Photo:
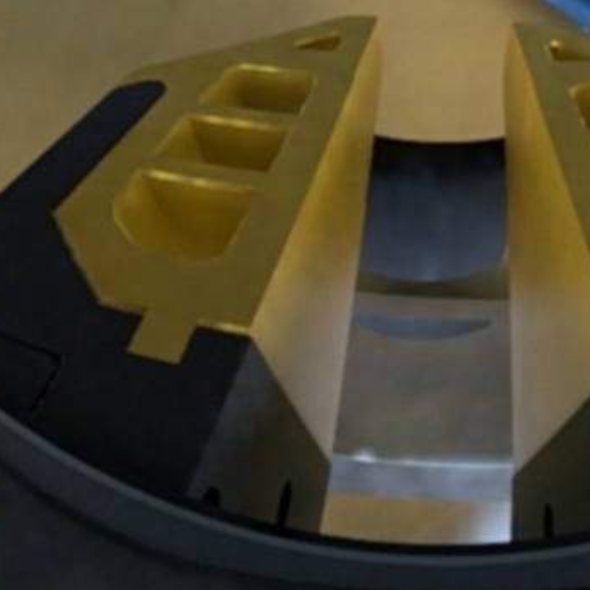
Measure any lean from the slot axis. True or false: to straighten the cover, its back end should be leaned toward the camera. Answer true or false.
false

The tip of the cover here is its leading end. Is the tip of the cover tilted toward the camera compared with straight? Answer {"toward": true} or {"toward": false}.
{"toward": false}

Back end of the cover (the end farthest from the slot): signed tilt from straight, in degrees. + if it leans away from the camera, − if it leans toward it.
-16°

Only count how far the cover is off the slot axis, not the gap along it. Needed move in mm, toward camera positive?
2.1 mm
